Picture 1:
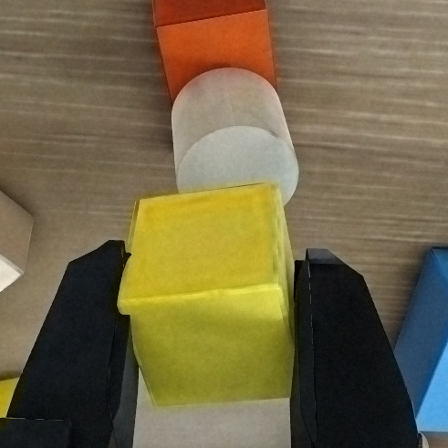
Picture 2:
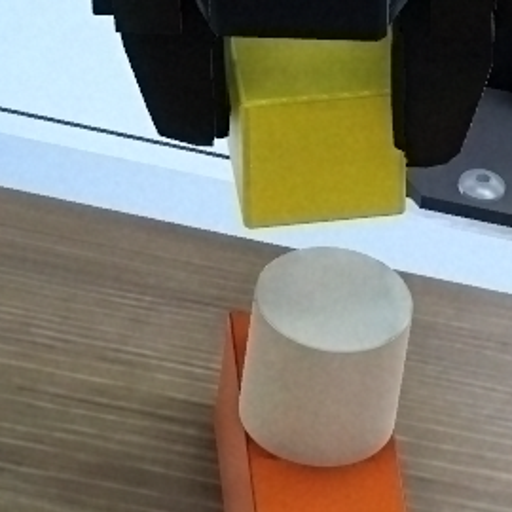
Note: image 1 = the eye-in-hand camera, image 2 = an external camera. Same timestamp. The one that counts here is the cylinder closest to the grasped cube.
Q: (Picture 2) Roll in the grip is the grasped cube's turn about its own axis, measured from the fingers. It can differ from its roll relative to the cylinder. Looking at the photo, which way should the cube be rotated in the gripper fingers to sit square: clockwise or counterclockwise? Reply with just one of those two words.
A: clockwise

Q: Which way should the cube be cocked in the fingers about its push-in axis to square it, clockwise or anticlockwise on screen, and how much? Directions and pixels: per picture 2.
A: clockwise, 11°

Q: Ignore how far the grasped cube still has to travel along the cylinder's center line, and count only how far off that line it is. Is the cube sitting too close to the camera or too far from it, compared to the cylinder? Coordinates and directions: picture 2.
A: Too far

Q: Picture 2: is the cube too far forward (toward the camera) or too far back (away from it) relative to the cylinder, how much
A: too far back, 2.6 mm

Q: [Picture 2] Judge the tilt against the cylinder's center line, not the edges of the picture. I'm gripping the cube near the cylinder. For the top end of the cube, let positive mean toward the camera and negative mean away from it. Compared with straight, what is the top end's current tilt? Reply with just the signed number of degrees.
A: 2

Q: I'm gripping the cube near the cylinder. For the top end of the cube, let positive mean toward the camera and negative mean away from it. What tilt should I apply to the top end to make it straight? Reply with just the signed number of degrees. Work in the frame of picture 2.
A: -2

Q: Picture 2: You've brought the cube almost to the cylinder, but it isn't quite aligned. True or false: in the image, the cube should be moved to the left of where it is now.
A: False

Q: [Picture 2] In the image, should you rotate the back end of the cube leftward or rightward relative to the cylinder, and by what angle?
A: Rightward, 7°
